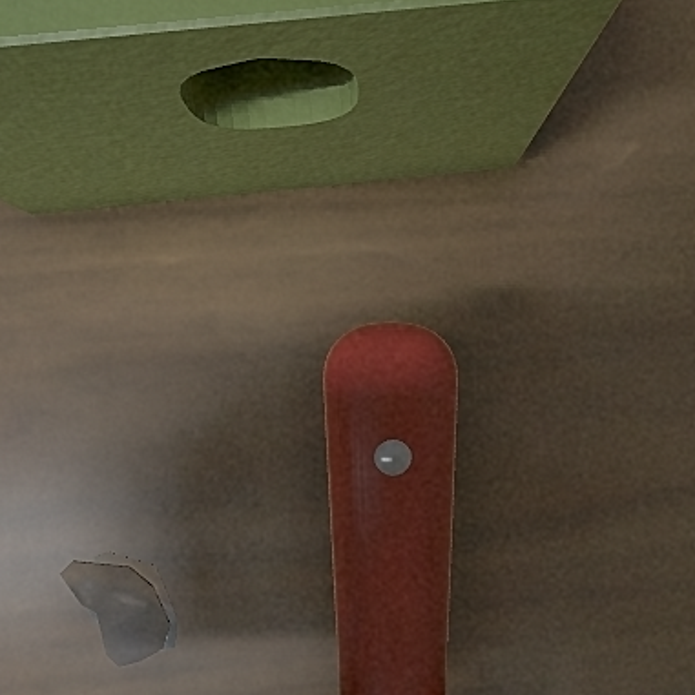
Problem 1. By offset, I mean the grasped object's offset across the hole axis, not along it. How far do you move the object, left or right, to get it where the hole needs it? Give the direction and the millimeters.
10.8 mm left

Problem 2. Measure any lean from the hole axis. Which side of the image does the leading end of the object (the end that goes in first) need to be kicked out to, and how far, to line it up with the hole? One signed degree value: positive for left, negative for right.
6°

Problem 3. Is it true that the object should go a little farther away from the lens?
Yes
